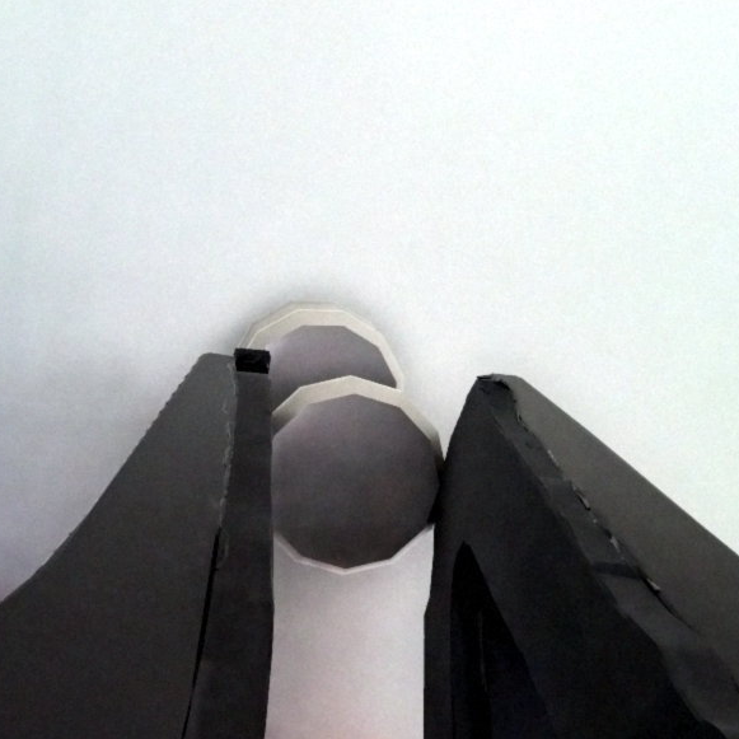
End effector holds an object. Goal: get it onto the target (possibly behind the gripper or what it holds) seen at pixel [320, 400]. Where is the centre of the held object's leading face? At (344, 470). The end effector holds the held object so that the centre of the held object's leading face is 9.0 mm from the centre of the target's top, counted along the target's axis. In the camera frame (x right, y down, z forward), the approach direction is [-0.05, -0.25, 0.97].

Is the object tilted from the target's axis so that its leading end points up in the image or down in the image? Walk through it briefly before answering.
Leading end at (344, 470)
10 mm back along its center line: (357, 499)
If it were straight, that would be at (361, 507)
The difference has a component of 8.3 px up in the image
At about 12.75 px/mm, that's 8.3 / 12.75 = 0.7 mm
Its rear end leans asin(0.7 / 10) = 4° that way, so its leading end points down in the image
Final answer: down
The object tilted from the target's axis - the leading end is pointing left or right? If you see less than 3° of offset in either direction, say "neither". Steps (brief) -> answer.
Leading end at (344, 470)
10 mm back along its center line: (357, 499)
If it were straight, that would be at (361, 507)
The difference has a component of 3.2 px left
At about 13.31 px/mm, that's 3.2 / 13.31 = 0.2 mm
Its rear end leans asin(0.2 / 10) = 1° that way, so its leading end points right
Final answer: neither
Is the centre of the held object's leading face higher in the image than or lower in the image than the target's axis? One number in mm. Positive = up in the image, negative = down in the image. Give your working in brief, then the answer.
Leading end at (344, 470), target at (320, 400)
Gap along the axis ≈ 9.0 mm
Pushed straight on, it lands at (332, 443)
Its miss has a component of 42.2 px down in the image
Scale that way ≈ 10.52 px/mm
Offset = 42.2 / 10.52 = 4.0 mm
Final answer: -4.0
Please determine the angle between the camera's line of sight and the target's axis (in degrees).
14°
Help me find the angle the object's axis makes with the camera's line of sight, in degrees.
14°
